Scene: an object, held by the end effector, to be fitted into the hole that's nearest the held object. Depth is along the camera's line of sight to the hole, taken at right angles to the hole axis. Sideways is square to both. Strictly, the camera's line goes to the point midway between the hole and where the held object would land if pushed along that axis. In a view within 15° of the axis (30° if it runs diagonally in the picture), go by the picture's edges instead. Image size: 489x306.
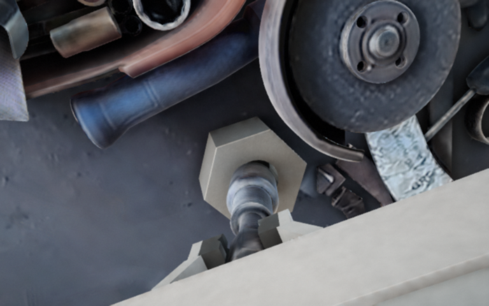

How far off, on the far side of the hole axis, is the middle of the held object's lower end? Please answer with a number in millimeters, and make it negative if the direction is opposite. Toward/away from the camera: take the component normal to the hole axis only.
-1.7
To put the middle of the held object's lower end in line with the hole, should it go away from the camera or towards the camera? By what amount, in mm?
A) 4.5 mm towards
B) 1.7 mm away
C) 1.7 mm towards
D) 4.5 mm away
B
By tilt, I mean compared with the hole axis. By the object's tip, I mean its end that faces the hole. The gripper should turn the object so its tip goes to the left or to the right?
So the tip goes to the left.
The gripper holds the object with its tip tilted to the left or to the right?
The tip is tilted to the right.
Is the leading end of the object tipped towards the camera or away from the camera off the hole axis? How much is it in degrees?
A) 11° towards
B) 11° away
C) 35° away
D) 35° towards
B
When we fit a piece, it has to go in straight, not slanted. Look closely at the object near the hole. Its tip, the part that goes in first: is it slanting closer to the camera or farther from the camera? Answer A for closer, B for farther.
B
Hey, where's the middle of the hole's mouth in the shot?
(256, 181)
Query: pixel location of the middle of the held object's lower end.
(252, 183)
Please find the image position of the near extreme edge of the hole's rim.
(245, 163)
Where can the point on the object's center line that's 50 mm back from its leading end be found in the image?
(252, 211)
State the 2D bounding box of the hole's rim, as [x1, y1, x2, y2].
[233, 159, 278, 202]
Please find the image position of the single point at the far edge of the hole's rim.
(266, 199)
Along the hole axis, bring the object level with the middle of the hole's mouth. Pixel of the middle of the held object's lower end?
(251, 181)
